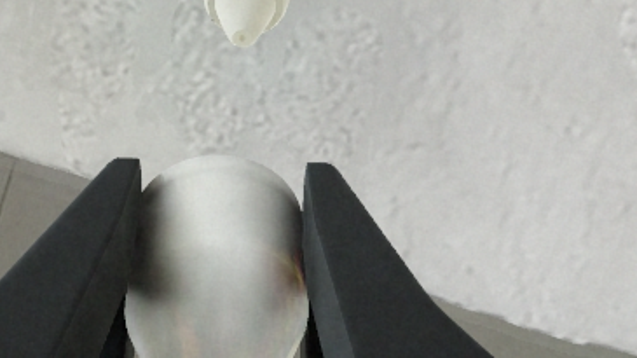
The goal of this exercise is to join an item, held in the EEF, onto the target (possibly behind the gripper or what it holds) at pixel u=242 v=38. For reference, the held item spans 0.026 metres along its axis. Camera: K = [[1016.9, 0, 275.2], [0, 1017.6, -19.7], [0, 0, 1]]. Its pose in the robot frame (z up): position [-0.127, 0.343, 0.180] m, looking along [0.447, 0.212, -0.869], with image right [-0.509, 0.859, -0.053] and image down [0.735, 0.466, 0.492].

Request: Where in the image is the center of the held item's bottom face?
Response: (217, 225)

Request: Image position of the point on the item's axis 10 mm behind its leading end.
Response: (217, 284)

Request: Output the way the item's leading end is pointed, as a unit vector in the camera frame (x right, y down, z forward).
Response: [-0.05, -0.40, 0.91]

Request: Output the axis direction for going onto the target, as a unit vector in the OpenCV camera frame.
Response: [0.05, -0.49, 0.87]

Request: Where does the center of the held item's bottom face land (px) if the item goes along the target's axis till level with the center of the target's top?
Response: (242, 52)

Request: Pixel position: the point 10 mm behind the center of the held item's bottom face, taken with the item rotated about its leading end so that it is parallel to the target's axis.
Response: (207, 291)

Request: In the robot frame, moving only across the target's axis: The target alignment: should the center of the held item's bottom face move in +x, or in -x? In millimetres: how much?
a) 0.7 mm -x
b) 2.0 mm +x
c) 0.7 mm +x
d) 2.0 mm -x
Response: d

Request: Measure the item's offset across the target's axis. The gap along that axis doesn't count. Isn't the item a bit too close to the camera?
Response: No

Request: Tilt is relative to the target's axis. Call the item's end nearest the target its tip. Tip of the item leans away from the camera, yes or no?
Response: Yes

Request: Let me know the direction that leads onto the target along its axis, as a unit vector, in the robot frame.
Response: [0.00, 0.00, -1.00]

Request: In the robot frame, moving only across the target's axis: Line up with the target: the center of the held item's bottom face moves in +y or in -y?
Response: -y

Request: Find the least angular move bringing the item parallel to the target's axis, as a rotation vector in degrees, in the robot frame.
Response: [2, 8, 0]

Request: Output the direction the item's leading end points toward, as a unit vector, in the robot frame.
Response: [0.14, -0.04, -0.99]

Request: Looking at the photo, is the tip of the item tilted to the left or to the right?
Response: To the left.

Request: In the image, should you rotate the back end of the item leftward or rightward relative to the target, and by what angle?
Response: Leftward, 5°
